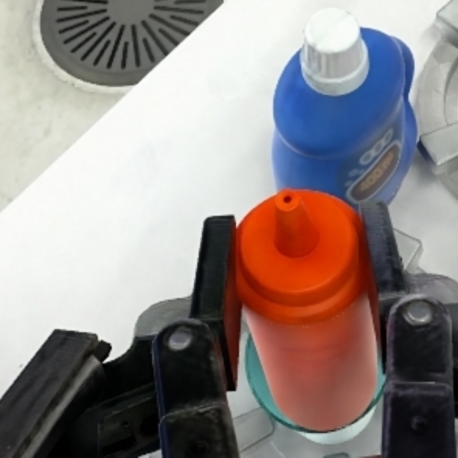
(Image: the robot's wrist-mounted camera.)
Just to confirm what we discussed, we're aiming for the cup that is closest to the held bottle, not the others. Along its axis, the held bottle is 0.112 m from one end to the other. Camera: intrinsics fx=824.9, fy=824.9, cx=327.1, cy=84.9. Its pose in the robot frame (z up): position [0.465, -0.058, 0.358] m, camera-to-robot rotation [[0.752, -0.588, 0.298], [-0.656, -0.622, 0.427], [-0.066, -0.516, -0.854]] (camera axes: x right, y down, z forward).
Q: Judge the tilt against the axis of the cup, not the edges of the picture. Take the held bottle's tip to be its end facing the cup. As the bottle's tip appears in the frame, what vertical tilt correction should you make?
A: Tip tilted up
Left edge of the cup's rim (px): (247, 355)

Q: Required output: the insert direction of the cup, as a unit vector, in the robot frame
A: [0.00, 0.00, -1.00]
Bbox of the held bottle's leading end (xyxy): [269, 323, 377, 432]
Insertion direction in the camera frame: [0.07, 0.52, 0.85]

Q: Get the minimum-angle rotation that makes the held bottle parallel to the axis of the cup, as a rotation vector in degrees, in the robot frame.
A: [5, -5, 0]
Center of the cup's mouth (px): (318, 354)
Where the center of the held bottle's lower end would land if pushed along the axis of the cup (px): (324, 377)

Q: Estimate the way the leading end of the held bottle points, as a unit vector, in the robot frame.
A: [-0.08, -0.09, -0.99]

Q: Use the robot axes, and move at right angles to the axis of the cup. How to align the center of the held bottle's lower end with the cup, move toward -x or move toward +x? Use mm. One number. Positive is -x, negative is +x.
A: -3

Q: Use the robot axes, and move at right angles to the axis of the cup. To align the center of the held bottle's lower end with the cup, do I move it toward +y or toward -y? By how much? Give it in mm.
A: +y, 7 mm
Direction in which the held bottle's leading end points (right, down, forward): [0.06, 0.62, 0.78]

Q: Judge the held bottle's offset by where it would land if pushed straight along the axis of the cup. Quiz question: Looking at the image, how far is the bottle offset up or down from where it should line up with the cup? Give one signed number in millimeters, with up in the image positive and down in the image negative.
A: -7 mm

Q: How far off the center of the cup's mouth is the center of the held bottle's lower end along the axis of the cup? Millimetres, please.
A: Hard to tell when looking along the axis: about 0 to 11 mm. A look from the side would help.
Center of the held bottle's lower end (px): (323, 375)
